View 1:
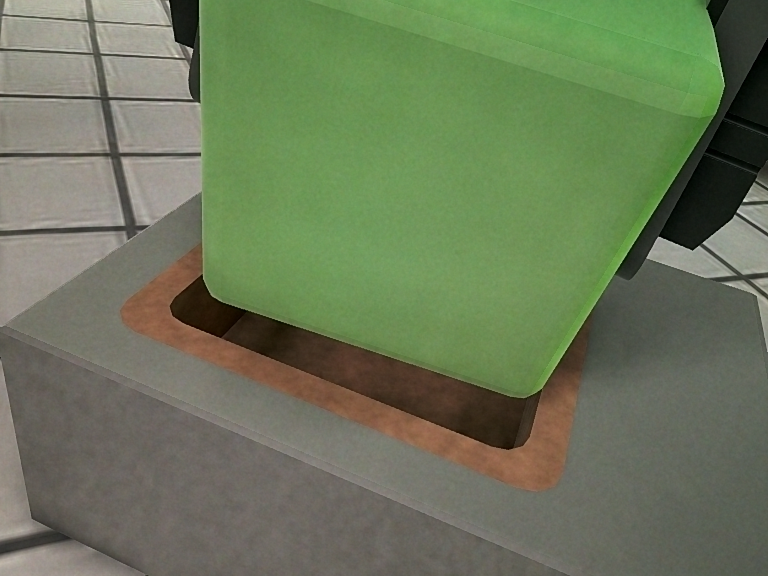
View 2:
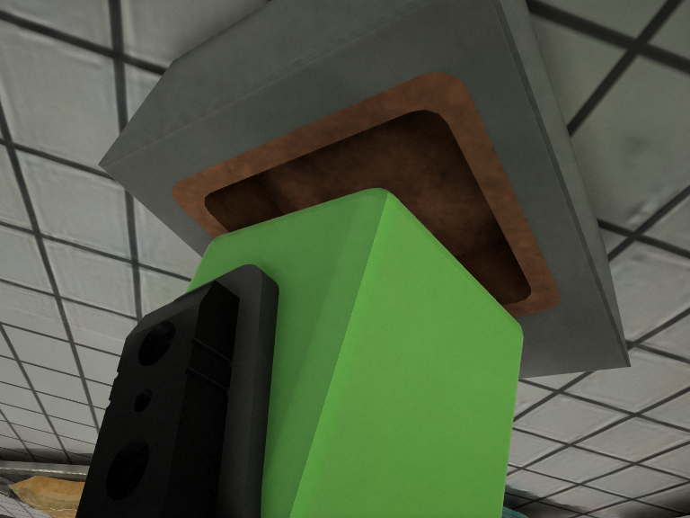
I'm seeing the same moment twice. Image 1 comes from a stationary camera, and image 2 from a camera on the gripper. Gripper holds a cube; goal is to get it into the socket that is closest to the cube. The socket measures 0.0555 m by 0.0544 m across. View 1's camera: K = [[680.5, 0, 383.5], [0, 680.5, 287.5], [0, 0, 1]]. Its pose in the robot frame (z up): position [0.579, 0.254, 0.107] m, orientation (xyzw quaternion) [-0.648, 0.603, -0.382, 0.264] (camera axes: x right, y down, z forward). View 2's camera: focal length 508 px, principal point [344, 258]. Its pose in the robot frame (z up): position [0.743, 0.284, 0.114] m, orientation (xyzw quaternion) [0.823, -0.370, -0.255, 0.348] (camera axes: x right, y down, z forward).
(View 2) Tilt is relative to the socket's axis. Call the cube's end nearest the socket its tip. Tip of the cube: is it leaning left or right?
Right.
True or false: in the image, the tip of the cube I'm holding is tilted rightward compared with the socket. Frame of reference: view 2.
True
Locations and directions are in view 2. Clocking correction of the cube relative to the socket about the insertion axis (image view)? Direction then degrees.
CW 8 deg
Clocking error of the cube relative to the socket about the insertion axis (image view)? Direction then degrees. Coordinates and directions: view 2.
CCW 8 deg
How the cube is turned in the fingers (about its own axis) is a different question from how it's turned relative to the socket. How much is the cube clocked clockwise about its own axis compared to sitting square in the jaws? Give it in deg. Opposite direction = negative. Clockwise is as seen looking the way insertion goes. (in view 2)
-8
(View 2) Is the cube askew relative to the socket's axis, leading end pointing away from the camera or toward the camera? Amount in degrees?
toward, 10 degrees
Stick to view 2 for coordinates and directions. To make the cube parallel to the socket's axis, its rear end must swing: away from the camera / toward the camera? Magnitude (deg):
toward, 10 degrees
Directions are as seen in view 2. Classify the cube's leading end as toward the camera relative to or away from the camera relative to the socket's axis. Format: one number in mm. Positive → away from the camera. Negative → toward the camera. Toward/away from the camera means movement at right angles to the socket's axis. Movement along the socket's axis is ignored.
-0.3
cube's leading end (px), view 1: [402, 246]
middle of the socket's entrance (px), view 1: [395, 285]
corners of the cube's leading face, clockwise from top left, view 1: [309, 127], [555, 205], [529, 409], [201, 301]
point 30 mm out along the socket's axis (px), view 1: [434, 118]
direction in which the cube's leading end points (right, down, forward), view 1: [-0.18, 0.66, 0.72]
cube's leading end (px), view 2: [366, 277]
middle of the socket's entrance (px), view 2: [371, 250]
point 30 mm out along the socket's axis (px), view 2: [349, 375]
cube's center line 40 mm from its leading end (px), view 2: [305, 478]
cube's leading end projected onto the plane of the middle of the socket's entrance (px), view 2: [371, 249]
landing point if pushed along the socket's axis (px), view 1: [394, 284]
